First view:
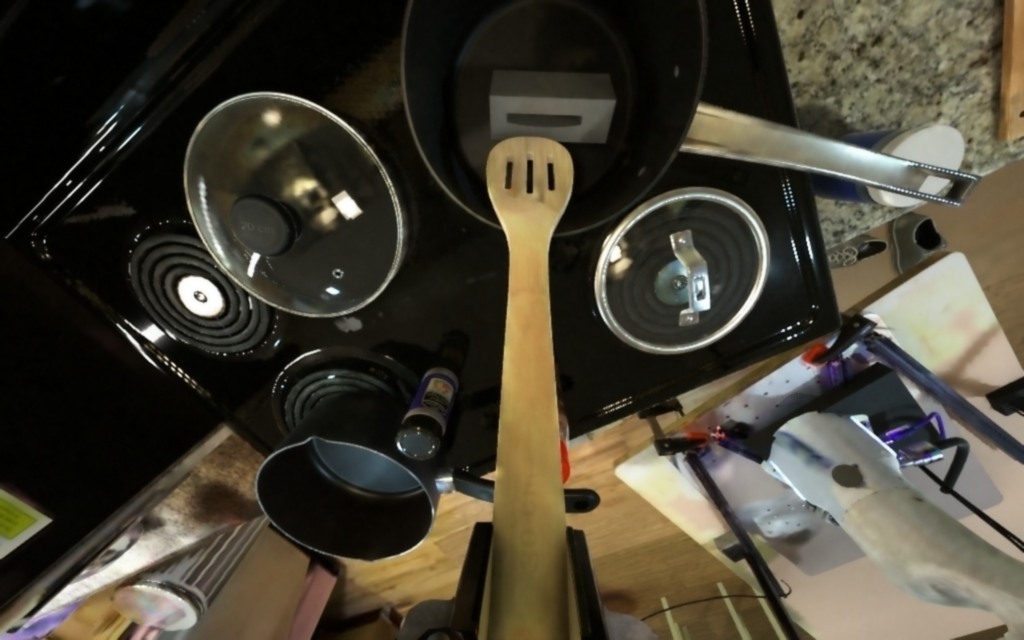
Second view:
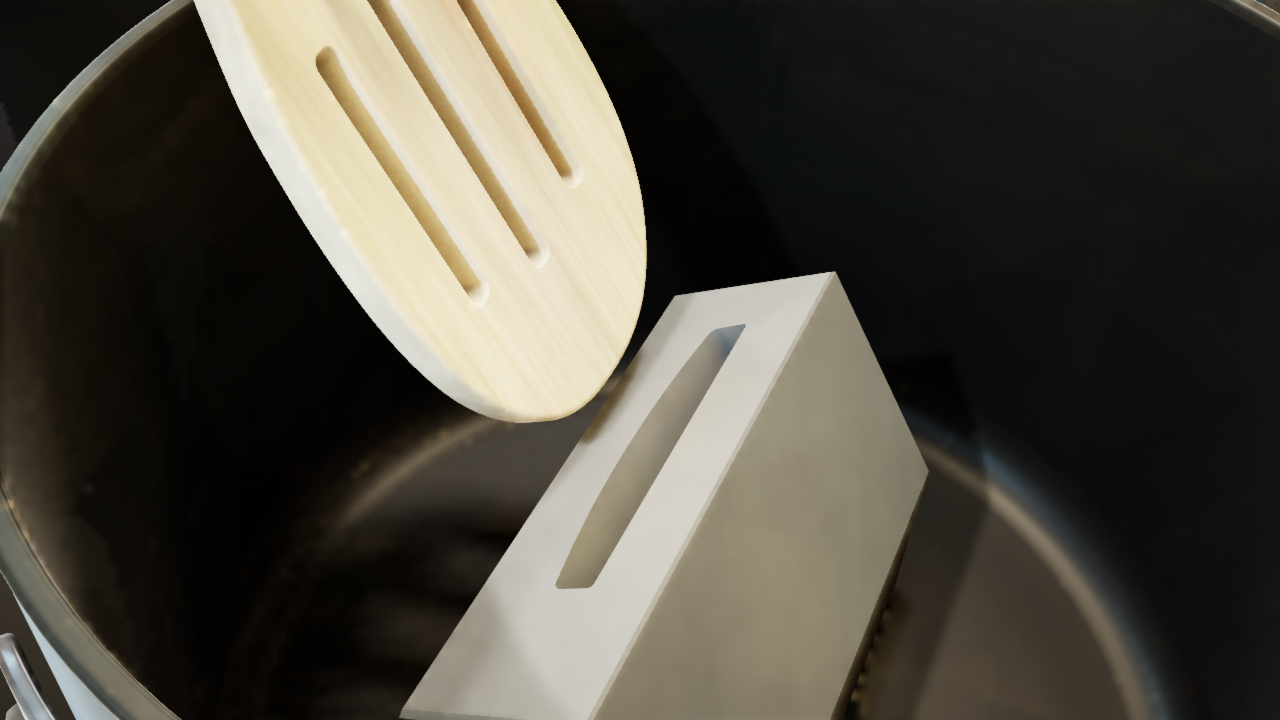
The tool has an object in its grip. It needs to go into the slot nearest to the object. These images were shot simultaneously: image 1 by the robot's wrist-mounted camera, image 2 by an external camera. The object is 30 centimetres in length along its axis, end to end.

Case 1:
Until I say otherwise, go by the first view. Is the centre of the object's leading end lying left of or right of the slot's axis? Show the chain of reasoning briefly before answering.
Leading end at [530, 139], slot at [543, 120]
Gap along the axis ≈ 6.6 mm
Pushed straight in, it lands at [530, 135]
Its miss has a component of 13.5 px left
Scale that way ≈ 1.35 px/mm
Offset = 13.5 / 1.35 = 10.0 mm
Answer: left

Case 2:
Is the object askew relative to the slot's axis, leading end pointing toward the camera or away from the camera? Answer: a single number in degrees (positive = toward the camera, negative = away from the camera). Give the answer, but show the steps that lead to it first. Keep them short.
Leading end at [530, 139]
50 mm back along its center line: [530, 179]
If it were straight, that would be at [530, 179]
The difference has a component of 0.6 px toward the camera
At about 1.38 px/mm, that's 0.6 / 1.38 = 0.4 mm
Its tail end leans asin(0.4 / 50) = 0° that way
Answer: 0

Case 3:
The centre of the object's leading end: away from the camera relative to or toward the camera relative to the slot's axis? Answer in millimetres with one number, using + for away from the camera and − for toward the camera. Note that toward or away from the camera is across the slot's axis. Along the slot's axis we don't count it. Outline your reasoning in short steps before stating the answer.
The first view: leading end at [530, 139], slot at [543, 120]
The second view: leading end at [600, 375], slot at [651, 445]
Let g be the gap along the axis, d the offset away from the first view's camera, and s the offset to the right in the first view
s ≈ -10.0 mm
In the first view it looks 11.2 mm out along the axis: 0.43 g + 0.9 d + 0.04 s = 11.2
In the second view it looks 12.8 mm out along the axis: 0.86 g + 0.32 d - 0.4 s = 12.8
Solving: g = 6.6 mm, d = 9.7 mm
Answer: +9.7
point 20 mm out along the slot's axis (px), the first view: [544, 135]
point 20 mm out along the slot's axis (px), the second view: [586, 336]
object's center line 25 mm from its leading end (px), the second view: [520, 239]
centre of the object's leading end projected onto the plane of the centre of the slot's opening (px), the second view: [620, 409]
